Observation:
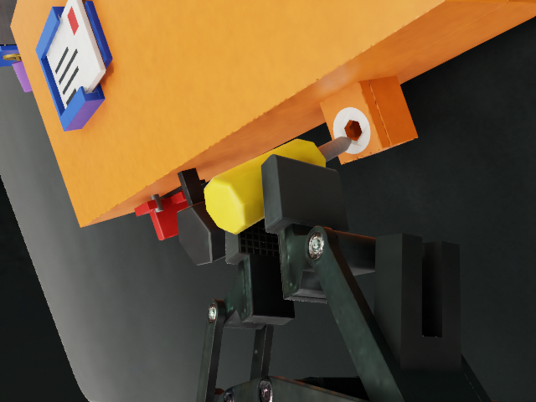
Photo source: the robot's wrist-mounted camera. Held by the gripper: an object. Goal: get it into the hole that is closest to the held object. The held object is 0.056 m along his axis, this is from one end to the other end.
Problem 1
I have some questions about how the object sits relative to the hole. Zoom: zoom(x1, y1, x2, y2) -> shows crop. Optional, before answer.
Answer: zoom(260, 70, 370, 180)
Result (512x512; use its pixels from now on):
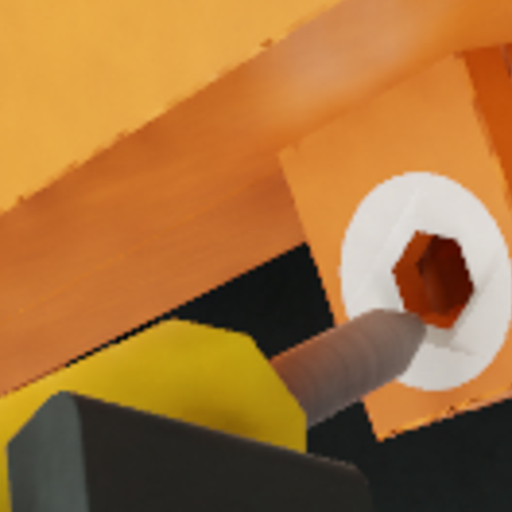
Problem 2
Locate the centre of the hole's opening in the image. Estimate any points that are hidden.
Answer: (424, 283)
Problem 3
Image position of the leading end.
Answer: (413, 327)
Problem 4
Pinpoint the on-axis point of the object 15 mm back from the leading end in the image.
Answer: (287, 395)
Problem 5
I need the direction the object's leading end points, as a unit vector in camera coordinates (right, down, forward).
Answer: [0.66, -0.37, 0.65]
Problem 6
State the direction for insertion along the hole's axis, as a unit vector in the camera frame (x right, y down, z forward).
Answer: [0.74, -0.26, 0.62]
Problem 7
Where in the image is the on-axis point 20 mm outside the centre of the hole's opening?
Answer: (226, 334)
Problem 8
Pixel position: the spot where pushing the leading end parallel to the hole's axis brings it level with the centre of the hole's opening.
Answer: (432, 322)
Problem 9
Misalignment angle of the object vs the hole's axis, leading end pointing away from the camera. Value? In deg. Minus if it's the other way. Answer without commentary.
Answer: 3.8
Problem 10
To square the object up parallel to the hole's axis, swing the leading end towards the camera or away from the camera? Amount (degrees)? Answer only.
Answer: 3.8 deg towards
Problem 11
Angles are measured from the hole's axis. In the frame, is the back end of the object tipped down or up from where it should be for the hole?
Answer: down
